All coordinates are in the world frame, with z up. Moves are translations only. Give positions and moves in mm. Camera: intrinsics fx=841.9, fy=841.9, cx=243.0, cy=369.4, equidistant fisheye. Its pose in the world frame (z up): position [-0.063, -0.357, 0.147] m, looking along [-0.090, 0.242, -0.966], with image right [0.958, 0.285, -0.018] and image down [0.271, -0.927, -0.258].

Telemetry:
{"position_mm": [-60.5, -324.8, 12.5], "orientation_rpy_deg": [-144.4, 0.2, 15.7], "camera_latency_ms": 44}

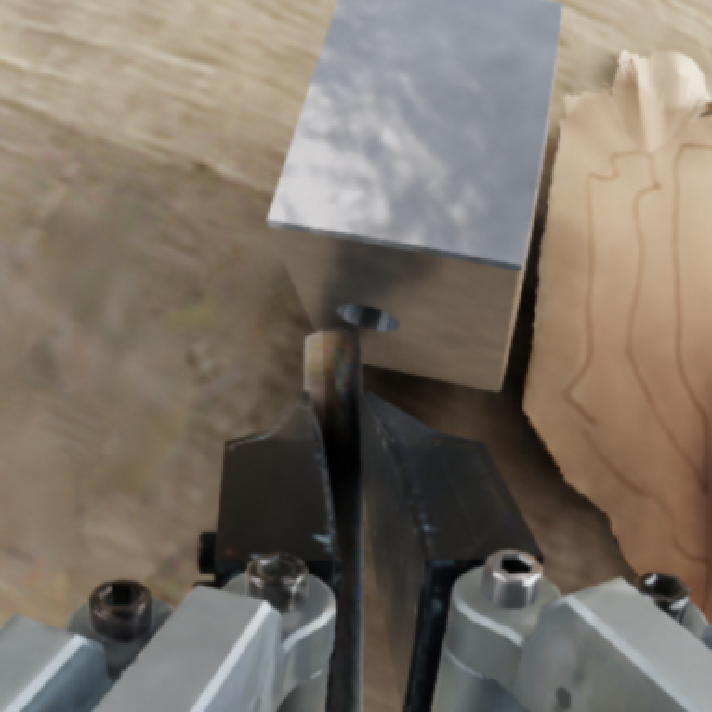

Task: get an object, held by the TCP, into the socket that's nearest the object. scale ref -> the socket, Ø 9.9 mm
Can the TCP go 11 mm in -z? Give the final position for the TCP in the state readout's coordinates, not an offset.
[-60.5, -324.8, 1.5]
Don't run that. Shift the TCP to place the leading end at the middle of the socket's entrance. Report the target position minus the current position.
[4.8, 0.8, 9.1]
